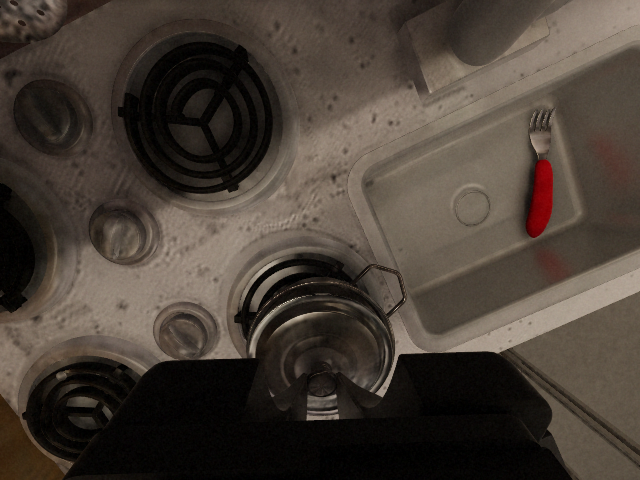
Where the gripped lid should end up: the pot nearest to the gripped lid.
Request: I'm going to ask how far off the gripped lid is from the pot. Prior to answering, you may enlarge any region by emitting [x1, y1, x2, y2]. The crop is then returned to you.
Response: [190, 190, 480, 480]
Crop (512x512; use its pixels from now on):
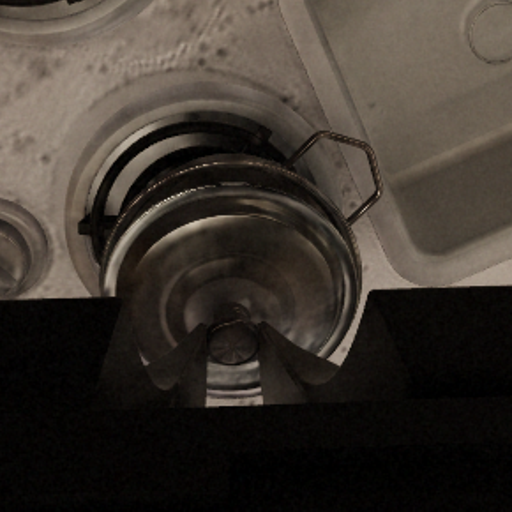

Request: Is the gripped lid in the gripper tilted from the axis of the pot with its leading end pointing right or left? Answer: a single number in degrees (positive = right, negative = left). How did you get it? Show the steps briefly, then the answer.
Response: Leading end at [231, 296]
20 mm back along its center line: [232, 342]
If it were straight, that would be at [232, 337]
The difference has a component of 0.3 px left
At about 3.17 px/mm, that's 0.3 / 3.17 = 0.1 mm
Its tail end leans asin(0.1 / 20) = 0° that way
So: 0

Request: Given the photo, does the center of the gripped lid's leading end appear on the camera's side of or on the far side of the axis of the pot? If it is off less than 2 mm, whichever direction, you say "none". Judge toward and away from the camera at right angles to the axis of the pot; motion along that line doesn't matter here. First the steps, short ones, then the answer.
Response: Leading end at [231, 296], pot at [231, 285]
Gap along the axis ≈ 7.4 mm
Pushed straight in, it lands at [230, 284]
Its miss has a component of 1.8 px towards the camera
Scale that way ≈ 2.41 px/mm
Offset = 1.8 / 2.41 = 0.7 mm
So: none

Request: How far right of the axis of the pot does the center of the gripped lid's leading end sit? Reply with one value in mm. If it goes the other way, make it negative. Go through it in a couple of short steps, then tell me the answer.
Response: Leading end at [231, 296], pot at [231, 285]
Gap along the axis ≈ 7.4 mm
Pushed straight in, it lands at [230, 284]
Its miss has a component of 1.1 px left
Scale that way ≈ 2.64 px/mm
Offset = 1.1 / 2.64 = 0.4 mm
So: -0.4

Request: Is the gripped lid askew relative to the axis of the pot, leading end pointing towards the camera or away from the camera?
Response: Towards

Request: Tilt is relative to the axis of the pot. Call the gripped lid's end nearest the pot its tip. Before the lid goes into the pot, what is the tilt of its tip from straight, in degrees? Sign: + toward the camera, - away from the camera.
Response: +5°
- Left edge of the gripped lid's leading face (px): [104, 302]
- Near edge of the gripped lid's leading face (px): [226, 181]
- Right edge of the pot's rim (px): [357, 279]
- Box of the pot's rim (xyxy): [104, 165, 357, 395]
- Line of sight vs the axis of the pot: 34°
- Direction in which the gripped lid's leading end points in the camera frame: [-0.02, -0.25, 0.97]
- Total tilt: 5°
